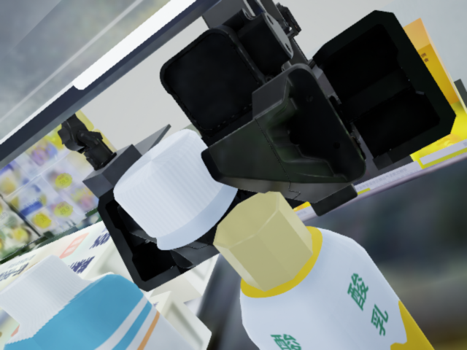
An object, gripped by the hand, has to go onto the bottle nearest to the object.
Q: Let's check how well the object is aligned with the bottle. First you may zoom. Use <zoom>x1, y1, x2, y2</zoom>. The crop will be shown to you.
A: <zoom>100, 80, 320, 300</zoom>
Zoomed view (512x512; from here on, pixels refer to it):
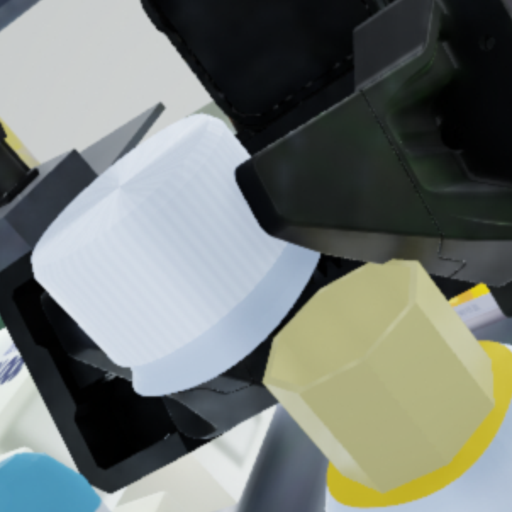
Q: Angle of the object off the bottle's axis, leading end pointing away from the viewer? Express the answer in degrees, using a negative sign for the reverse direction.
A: 0
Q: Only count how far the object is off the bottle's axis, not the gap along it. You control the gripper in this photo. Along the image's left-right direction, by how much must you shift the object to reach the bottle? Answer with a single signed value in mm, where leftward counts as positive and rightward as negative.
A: -13 mm
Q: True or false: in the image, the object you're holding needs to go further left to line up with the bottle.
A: False
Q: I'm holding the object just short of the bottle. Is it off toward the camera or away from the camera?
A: It's off away from the camera.
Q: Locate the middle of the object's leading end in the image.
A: (226, 310)
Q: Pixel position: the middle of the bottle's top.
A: (339, 322)
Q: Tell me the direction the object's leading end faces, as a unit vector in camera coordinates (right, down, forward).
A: [0.59, 0.73, 0.34]
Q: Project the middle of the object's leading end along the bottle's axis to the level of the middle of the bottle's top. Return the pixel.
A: (269, 360)
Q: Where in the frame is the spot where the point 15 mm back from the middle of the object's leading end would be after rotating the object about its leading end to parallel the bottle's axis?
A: (168, 240)
